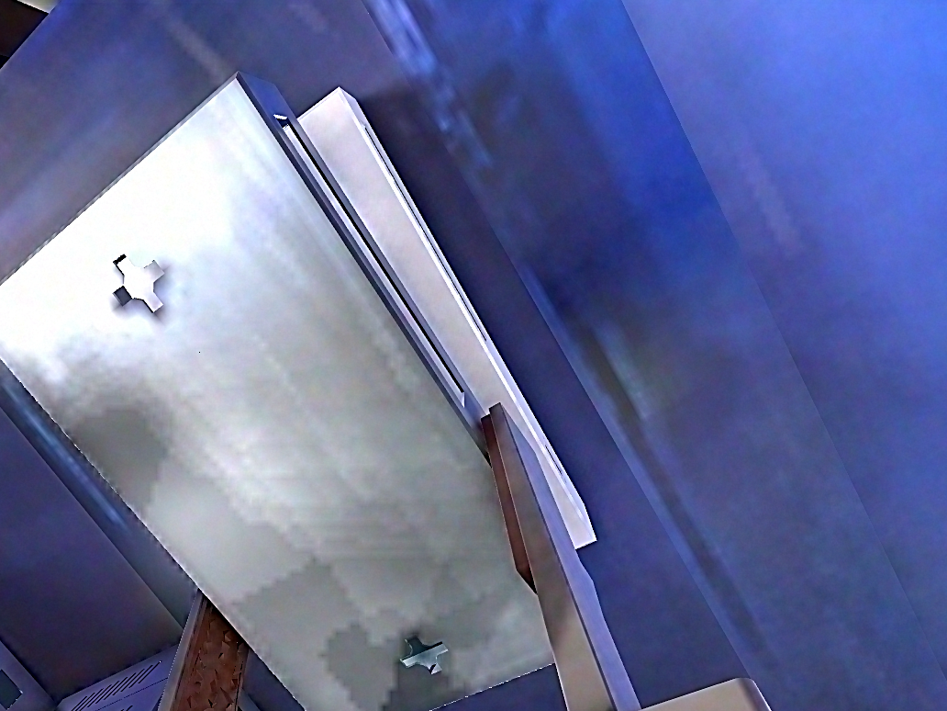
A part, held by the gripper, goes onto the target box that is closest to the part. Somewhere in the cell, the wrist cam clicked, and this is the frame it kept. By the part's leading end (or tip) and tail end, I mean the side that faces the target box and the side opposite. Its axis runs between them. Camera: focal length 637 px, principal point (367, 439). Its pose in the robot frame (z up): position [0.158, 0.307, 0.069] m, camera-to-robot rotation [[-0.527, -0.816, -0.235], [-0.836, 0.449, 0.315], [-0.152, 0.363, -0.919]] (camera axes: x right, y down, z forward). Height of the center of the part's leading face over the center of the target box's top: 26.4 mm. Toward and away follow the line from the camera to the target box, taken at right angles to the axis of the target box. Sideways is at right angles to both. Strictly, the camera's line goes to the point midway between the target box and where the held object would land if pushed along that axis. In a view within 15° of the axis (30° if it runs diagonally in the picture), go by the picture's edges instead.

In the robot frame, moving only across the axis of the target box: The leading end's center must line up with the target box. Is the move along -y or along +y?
-y
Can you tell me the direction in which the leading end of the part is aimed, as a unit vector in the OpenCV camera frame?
[0.14, -0.40, 0.90]
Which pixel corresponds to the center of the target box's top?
(357, 405)
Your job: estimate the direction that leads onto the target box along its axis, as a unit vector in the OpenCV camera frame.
[0.15, -0.36, 0.92]
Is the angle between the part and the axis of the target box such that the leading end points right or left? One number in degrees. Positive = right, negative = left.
-2
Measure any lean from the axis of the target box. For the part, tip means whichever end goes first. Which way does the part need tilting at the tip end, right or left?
Right
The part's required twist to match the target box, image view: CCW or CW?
CW
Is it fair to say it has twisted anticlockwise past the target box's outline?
Yes
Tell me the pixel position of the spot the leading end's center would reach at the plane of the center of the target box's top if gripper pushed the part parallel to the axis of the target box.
(337, 413)
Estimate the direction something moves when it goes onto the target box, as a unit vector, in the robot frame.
[0.00, 0.00, -1.00]
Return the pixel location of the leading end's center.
(320, 442)
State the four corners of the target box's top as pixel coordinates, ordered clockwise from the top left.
(104, 262), (338, 84), (598, 542), (370, 638)
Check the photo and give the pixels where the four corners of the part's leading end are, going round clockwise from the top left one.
(29, 293), (274, 84), (592, 580), (350, 683)
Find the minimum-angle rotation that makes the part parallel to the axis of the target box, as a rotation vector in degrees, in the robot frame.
[1, 2, 0]
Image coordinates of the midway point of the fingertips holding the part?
(358, 514)
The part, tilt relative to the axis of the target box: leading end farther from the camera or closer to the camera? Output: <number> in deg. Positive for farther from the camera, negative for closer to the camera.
-2
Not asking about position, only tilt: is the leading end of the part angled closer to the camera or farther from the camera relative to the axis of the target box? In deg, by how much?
Closer, 2°
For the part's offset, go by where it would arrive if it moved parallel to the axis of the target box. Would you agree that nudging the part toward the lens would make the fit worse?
No
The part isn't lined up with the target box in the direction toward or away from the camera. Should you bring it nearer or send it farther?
Nearer
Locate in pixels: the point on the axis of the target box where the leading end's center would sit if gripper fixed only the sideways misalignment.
(342, 433)
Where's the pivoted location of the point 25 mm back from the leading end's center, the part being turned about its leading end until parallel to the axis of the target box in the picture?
(298, 477)
